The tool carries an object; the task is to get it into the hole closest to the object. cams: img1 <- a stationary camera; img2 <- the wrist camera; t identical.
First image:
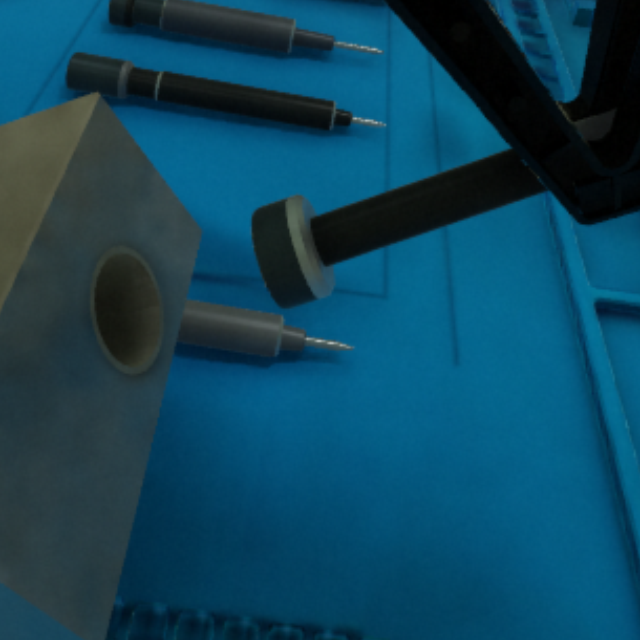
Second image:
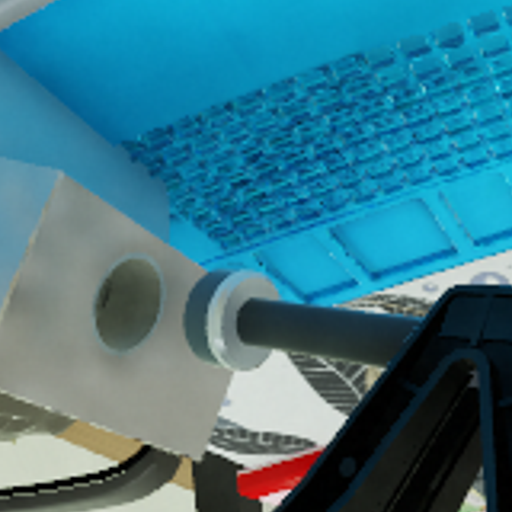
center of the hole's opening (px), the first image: (129, 308)
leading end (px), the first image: (267, 259)
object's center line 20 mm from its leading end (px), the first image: (381, 220)
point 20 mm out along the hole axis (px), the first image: (235, 279)
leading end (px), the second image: (216, 316)
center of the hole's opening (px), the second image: (129, 304)
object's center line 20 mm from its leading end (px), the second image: (302, 329)
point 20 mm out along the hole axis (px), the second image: (207, 329)
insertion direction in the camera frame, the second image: [-0.89, -0.24, 0.38]
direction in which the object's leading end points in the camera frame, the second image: [-0.85, -0.10, 0.51]
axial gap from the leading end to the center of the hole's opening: 24 mm
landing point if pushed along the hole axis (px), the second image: (120, 286)
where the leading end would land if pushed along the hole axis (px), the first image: (142, 294)
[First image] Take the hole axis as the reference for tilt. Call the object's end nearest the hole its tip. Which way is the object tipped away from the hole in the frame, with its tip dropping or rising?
dropping
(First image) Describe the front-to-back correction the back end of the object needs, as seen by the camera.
Leaning toward the camera
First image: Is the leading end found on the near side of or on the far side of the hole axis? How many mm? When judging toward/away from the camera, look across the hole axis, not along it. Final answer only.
5 mm to the far side
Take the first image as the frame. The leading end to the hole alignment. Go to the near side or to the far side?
near side
